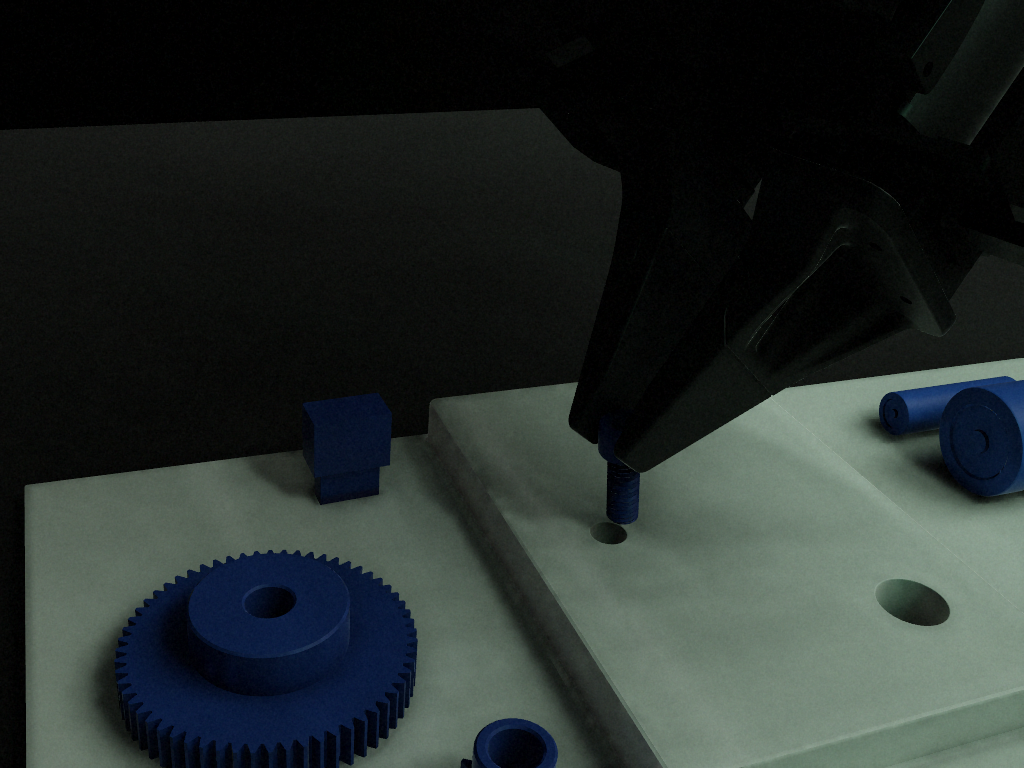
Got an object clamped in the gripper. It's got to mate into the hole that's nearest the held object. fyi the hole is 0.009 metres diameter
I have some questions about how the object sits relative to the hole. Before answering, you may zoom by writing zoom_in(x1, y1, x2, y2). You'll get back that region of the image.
zoom_in(570, 420, 700, 550)
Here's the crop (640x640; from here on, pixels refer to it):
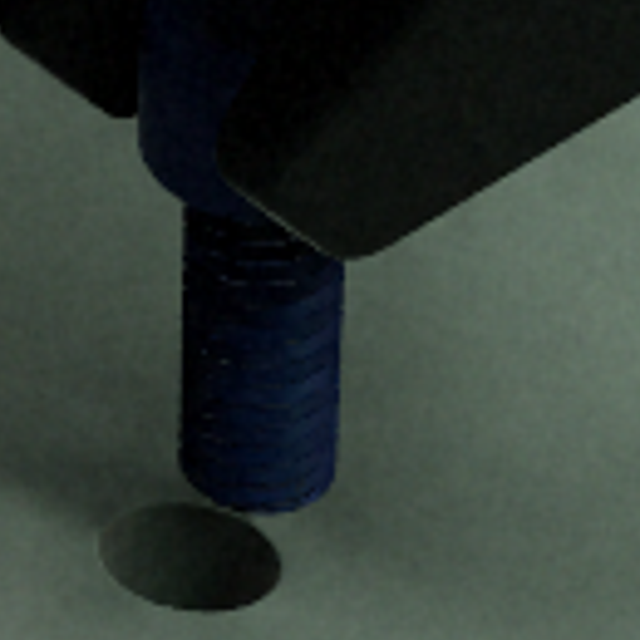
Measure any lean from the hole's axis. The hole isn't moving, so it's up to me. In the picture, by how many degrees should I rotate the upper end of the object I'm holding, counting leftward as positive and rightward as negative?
-6°
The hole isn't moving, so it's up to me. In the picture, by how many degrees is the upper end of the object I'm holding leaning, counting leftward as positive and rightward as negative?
6°
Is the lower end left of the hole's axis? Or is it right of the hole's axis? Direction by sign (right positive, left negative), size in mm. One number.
2.7
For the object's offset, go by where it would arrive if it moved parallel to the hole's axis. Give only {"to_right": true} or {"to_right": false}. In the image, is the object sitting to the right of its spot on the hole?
{"to_right": true}
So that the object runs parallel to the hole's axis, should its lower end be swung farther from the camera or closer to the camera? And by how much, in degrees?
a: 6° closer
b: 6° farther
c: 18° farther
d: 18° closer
a
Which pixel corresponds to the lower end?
x=257, y=467
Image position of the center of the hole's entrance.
x=189, y=555
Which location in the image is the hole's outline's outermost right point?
x=278, y=570
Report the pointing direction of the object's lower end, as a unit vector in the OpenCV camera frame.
[0.03, 0.84, 0.55]
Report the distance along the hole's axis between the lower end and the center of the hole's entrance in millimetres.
5.1 mm
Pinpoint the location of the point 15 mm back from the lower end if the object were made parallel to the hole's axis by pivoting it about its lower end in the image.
x=297, y=215
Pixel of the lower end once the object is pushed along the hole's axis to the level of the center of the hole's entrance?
x=243, y=550
